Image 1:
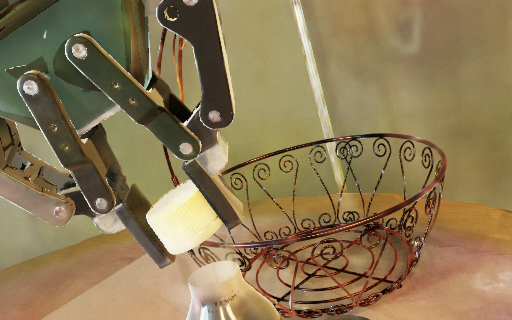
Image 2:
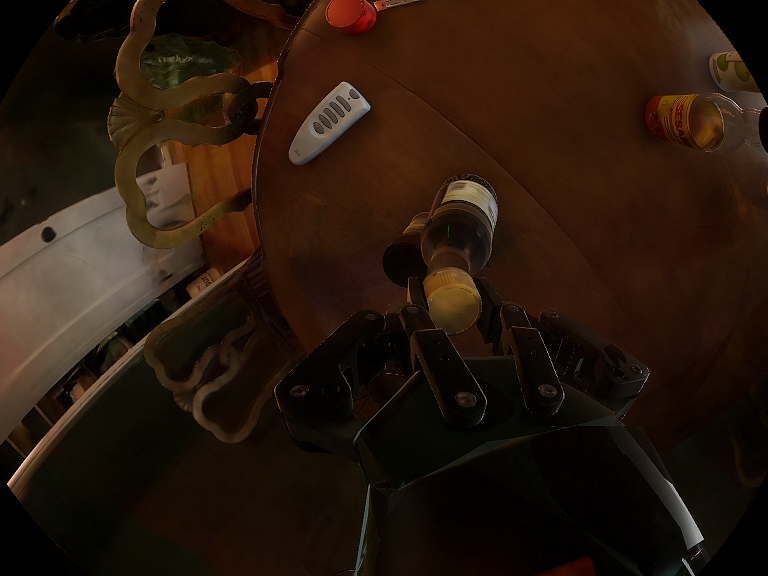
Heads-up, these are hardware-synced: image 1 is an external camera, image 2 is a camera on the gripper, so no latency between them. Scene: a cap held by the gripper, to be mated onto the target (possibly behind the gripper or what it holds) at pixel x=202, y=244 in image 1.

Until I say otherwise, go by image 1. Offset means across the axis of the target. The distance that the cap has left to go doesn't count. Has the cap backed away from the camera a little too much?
Yes
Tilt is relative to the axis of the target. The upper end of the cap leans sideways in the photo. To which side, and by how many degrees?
Left, 16°
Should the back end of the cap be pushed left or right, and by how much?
Right, 16°
